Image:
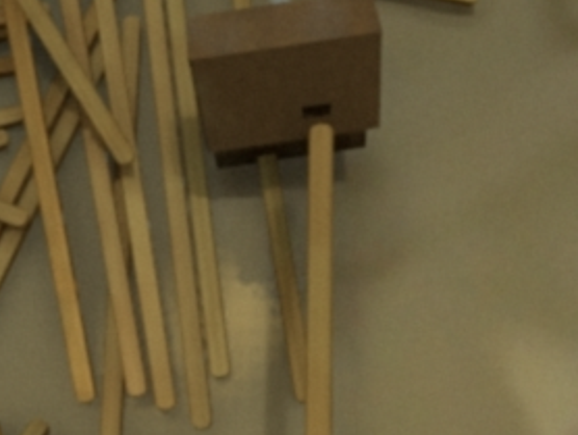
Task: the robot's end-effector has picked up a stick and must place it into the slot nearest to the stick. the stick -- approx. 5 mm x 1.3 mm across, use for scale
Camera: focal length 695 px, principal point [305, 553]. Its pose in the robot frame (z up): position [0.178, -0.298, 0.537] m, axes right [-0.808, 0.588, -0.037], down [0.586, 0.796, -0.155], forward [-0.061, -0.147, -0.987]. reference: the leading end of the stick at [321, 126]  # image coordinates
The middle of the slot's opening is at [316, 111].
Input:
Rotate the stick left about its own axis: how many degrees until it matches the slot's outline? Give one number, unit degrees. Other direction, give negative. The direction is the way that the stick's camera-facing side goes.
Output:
2
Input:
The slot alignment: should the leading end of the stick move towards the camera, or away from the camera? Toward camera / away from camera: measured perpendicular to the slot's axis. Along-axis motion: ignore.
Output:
Away
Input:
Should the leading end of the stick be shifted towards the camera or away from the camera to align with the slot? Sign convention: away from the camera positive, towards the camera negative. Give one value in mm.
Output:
1.0
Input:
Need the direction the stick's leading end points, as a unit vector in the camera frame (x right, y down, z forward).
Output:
[0.01, -0.98, 0.21]
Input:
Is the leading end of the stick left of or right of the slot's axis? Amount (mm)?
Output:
Right, 0.3 mm
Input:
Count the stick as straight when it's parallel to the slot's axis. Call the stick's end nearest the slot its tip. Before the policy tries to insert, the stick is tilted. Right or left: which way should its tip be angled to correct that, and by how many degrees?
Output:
Left, 10 degrees
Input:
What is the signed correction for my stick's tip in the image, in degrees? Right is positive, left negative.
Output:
-10°
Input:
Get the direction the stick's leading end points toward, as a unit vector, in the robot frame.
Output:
[-0.60, -0.80, -0.06]
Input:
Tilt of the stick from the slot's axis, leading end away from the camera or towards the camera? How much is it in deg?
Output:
Towards, 13°
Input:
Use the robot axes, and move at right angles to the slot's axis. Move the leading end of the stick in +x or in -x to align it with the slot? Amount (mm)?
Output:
+x, 0.3 mm
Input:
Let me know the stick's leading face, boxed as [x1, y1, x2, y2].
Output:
[310, 123, 332, 129]
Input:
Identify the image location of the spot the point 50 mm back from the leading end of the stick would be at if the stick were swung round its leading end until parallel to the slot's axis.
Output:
[356, 303]
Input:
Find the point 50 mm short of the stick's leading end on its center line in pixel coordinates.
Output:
[319, 348]
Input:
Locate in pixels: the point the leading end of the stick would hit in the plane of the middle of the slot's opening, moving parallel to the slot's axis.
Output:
[317, 105]
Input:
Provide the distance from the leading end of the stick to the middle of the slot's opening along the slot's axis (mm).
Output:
7.1 mm
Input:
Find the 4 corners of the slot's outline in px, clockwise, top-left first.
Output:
[301, 107], [330, 102], [331, 114], [302, 119]
